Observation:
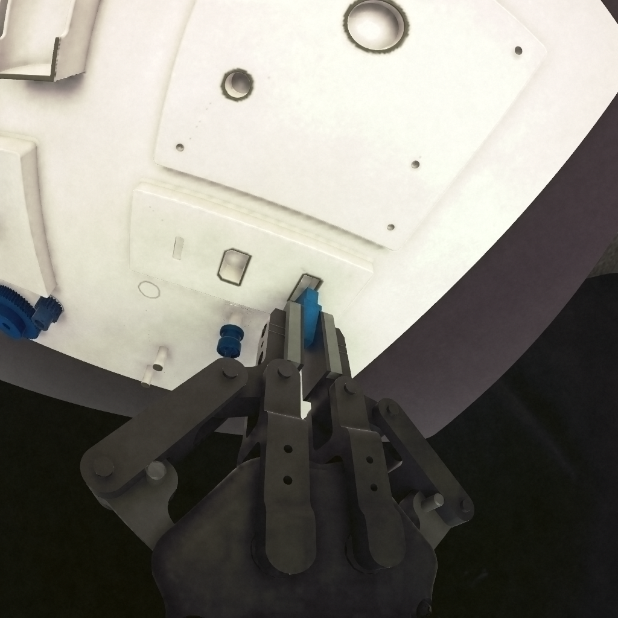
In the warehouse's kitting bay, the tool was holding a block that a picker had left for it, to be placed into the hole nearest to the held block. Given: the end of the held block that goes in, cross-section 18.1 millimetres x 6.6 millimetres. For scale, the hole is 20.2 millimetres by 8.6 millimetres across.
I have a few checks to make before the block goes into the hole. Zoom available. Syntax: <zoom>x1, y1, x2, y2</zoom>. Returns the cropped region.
<zoom>250, 240, 350, 340</zoom>
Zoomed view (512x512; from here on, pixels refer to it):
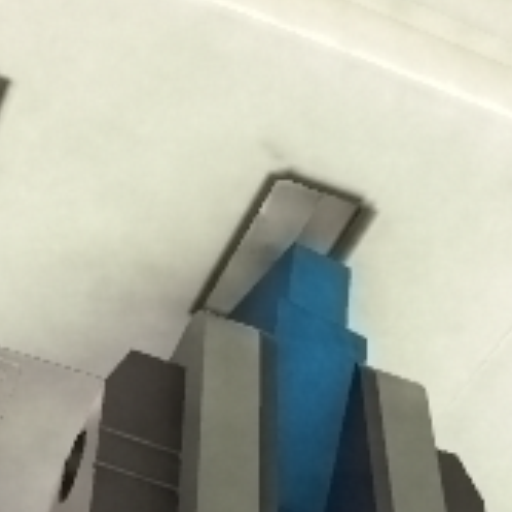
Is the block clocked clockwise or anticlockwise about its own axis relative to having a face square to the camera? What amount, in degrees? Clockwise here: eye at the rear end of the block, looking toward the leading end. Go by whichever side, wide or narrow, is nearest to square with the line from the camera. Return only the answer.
Clockwise, 26 degrees
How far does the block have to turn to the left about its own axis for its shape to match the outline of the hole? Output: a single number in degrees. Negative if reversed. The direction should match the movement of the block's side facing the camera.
7
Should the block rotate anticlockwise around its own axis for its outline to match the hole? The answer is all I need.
Yes
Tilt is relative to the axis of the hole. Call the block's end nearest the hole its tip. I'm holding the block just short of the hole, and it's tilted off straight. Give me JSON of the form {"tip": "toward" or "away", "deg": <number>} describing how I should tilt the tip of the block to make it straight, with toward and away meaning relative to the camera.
{"tip": "away", "deg": 3}
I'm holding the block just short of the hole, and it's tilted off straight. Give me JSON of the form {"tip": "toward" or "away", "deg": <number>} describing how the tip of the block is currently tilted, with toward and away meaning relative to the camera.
{"tip": "toward", "deg": 3}
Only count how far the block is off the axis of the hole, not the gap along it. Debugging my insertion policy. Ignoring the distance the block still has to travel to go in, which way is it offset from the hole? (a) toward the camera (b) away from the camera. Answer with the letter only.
b
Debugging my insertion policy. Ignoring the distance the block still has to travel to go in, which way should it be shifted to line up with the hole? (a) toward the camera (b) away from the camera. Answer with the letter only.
a
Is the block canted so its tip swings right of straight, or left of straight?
Right
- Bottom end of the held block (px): x=275, y=305
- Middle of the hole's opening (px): x=278, y=262
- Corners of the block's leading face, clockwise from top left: x=293, y=239, x=353, y=267, x=259, y=365, x=203, y=341
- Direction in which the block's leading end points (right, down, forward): [0.07, -0.77, 0.63]
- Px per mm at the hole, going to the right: 10.3
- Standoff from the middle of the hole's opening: 4 mm
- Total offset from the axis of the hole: 2 mm
